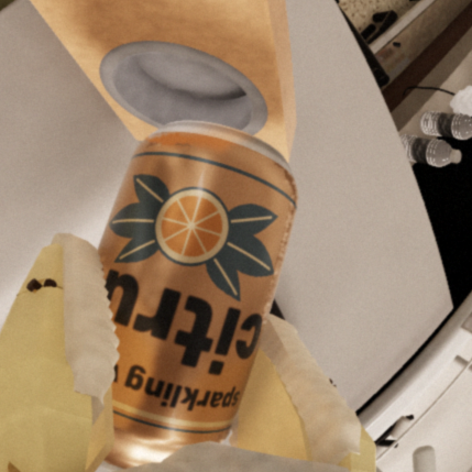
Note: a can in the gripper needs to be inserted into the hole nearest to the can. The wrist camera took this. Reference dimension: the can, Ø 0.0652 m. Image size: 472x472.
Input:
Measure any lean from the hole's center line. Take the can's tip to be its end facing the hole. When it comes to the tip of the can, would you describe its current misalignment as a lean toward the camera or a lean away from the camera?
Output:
Toward

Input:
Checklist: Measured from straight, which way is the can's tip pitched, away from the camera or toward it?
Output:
The tip is pitched 3° toward the camera.

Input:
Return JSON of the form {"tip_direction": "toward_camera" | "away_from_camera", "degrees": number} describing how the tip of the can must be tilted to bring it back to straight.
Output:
{"tip_direction": "away_from_camera", "degrees": 3}

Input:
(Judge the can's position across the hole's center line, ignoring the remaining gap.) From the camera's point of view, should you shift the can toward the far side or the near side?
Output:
The far side

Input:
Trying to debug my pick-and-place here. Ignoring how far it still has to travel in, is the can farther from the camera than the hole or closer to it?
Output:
Closer

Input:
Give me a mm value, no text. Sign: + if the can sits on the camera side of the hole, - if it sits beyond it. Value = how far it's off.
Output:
19

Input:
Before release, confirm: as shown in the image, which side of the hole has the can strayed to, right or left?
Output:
Right

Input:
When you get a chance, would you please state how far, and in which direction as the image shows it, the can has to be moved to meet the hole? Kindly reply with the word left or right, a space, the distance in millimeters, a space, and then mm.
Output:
left 24 mm

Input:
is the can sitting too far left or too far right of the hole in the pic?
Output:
too far right
